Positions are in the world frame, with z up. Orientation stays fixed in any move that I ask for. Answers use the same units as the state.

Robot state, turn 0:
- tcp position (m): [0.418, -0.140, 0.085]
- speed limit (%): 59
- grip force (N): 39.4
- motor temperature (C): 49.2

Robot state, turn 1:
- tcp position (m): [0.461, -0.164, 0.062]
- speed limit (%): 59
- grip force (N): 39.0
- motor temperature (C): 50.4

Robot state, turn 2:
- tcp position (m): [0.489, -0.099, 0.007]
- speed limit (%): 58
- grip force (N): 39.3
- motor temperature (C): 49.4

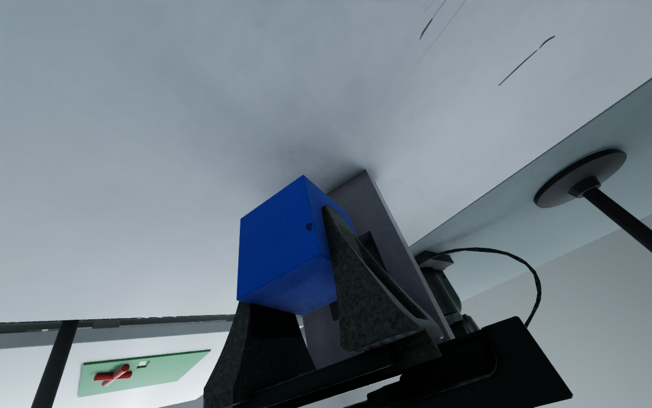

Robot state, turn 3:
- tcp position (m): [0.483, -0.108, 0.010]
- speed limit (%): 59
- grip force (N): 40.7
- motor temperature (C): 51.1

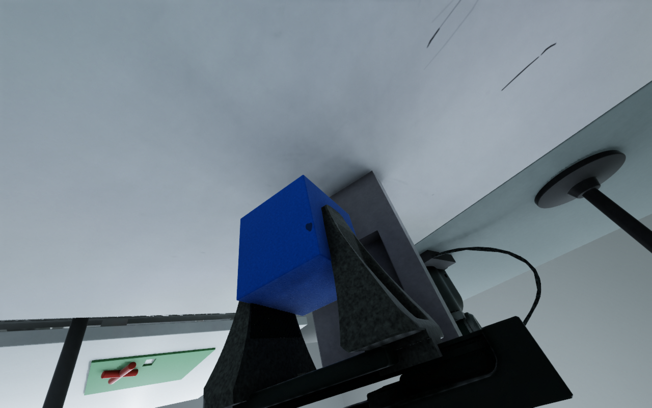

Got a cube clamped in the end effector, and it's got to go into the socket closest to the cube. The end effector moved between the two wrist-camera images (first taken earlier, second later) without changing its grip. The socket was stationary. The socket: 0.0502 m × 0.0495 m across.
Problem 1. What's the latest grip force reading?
40.7 N
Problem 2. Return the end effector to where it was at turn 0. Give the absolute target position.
[0.418, -0.140, 0.085]
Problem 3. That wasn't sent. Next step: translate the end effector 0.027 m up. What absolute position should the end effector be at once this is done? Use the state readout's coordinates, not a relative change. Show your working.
Now at [0.483, -0.108, 0.010]
Move by [0.000, 0.000, 0.027]
x: 0.483 + 0.000 = 0.483
y: -0.108 + 0.000 = -0.108
z: 0.010 + 0.027 = 0.037
So: [0.483, -0.108, 0.037]
